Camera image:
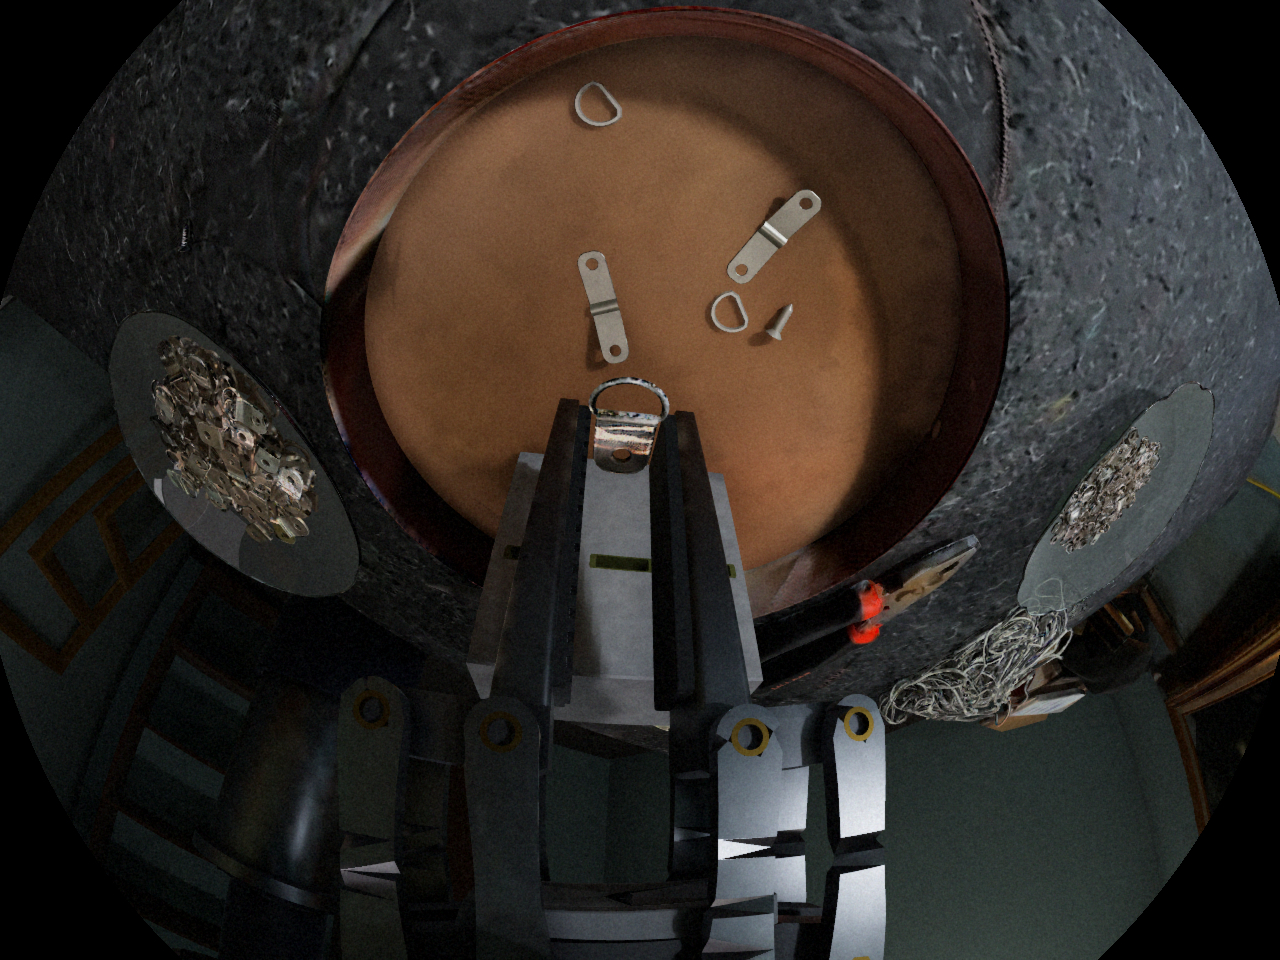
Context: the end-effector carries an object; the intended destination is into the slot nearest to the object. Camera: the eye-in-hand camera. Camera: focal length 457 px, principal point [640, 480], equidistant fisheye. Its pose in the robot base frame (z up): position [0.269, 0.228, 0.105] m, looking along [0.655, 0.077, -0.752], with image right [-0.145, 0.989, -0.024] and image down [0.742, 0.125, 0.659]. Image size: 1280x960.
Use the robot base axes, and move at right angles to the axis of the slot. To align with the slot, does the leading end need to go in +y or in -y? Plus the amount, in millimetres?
5 mm +y
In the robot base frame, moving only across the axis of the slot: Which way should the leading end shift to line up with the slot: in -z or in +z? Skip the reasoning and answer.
+z
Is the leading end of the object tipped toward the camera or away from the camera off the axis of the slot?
away
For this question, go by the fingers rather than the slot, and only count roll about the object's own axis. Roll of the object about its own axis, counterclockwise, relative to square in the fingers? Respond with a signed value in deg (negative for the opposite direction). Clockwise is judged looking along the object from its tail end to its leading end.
-1.7
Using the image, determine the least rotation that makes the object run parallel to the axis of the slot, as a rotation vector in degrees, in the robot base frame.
[0, -7, 0]
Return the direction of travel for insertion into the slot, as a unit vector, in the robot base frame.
[1.00, 0.00, 0.00]
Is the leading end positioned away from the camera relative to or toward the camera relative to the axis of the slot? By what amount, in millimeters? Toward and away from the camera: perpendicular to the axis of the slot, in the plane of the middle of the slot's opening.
4 mm away
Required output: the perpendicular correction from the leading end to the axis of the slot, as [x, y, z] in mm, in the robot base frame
[0.0, 5.0, 4.0]
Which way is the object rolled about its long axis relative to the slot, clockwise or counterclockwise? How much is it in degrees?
0.5° clockwise
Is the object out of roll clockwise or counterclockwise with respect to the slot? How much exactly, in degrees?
0.5° clockwise
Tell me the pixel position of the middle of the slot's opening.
[622, 563]
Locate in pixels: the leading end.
[618, 472]
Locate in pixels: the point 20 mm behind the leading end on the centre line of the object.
[627, 414]
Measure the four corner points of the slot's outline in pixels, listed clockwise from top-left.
[595, 555], [648, 559], [648, 571], [595, 566]
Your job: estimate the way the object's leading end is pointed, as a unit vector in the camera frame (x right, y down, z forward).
[-0.14, 0.66, 0.74]
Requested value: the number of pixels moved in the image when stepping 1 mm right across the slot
3.3
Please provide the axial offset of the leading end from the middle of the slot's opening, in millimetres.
32
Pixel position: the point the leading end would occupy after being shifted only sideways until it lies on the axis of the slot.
[637, 485]
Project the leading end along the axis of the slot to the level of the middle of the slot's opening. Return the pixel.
[606, 551]
